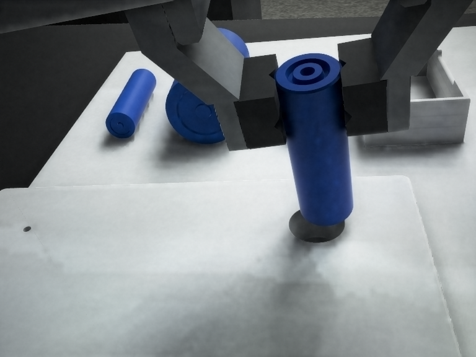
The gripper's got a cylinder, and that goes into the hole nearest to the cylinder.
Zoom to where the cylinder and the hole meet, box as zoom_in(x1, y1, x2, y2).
zoom_in(170, 10, 430, 270)
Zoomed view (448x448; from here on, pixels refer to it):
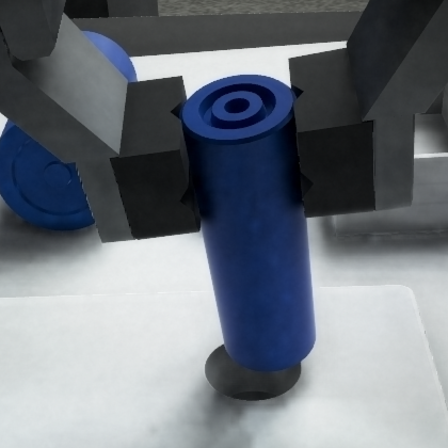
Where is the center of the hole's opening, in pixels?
[252, 367]
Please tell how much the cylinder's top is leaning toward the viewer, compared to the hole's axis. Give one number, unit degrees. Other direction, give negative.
10
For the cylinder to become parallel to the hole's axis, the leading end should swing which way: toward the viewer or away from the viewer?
Toward
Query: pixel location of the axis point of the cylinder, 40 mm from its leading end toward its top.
[244, 159]
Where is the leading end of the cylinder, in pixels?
[269, 337]
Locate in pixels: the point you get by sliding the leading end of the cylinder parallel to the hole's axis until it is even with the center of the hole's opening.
[270, 358]
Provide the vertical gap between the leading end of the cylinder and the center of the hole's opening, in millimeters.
4.9 mm
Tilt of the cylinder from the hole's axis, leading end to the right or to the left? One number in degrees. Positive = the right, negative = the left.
5
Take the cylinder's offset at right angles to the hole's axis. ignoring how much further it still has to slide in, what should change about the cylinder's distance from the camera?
make it closer
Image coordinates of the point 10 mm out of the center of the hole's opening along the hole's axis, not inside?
[251, 323]
